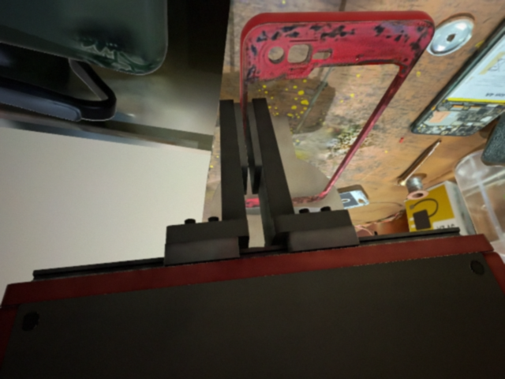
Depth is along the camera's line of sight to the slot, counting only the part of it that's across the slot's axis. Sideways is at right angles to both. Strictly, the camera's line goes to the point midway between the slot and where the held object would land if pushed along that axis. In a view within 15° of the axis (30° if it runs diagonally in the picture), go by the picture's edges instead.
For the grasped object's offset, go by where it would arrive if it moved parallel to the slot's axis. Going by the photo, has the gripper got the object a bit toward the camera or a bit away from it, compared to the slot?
A bit away from the camera, 8.2 mm.

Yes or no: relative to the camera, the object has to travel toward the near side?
Yes

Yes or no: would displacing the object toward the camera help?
Yes

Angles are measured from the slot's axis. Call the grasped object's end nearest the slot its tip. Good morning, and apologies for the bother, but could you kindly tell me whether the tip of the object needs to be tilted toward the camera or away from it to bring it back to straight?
Away

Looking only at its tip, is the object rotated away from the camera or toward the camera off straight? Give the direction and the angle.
Toward the camera, 2°

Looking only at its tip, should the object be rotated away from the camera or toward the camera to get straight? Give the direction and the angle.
Away from the camera, 2°

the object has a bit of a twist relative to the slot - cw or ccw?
ccw

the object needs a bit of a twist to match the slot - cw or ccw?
cw
